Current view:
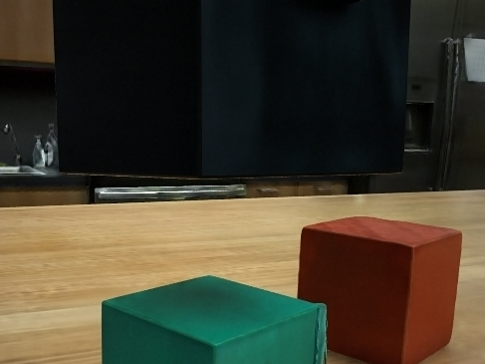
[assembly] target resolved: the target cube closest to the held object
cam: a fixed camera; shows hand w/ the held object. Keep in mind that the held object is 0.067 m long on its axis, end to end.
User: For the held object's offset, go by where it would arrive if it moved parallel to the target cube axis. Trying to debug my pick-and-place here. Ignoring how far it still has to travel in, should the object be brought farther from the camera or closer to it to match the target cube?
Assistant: Closer

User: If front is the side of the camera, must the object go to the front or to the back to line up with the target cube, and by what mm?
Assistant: To the front, 1.8 mm.

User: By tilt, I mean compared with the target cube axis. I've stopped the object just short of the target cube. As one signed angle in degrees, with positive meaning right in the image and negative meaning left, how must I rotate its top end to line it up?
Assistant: 2°

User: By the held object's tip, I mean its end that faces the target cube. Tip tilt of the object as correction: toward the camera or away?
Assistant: As correction, the tip should be tilted 4° away from the camera.

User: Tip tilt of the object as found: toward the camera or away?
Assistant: As found, the tip is tilted 4° toward the camera.

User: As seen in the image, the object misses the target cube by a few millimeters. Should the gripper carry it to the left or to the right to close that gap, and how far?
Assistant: To the left, 1.6 mm

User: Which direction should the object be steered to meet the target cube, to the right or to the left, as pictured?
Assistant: It should be steered to the left.

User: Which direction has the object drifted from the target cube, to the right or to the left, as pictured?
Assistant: It has drifted to the right.
